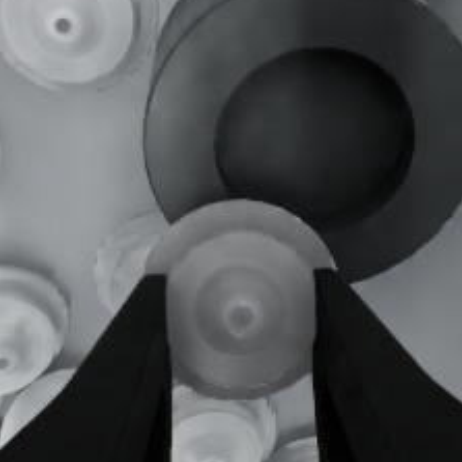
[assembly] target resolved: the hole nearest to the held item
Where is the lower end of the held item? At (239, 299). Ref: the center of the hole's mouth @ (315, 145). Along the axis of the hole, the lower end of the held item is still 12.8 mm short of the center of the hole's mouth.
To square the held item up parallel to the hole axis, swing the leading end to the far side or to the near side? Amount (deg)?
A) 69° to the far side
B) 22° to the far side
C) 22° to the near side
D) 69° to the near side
C
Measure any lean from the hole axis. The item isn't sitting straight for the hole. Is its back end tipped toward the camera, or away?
Toward
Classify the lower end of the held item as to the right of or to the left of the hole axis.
Left
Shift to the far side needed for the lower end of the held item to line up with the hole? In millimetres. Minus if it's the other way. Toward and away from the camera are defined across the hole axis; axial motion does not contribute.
-16
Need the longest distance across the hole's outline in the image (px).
203 px
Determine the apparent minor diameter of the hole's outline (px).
185 px
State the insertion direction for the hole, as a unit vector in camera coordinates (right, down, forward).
[-0.07, -0.44, 0.90]
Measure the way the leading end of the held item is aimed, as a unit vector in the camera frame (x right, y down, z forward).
[-0.05, -0.07, 1.00]
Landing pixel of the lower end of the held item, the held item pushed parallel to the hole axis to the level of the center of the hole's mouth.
(236, 254)
